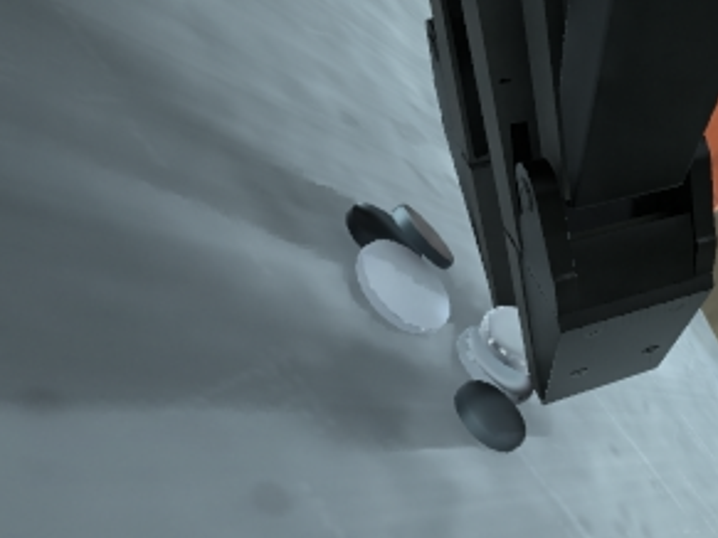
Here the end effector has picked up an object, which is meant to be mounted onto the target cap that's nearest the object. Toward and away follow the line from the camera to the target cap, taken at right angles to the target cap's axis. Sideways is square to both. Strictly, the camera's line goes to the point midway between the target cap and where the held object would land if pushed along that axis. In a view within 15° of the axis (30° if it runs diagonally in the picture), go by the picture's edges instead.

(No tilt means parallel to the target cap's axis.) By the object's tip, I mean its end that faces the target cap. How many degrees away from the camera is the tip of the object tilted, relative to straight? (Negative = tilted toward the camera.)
10°
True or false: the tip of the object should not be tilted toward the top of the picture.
False
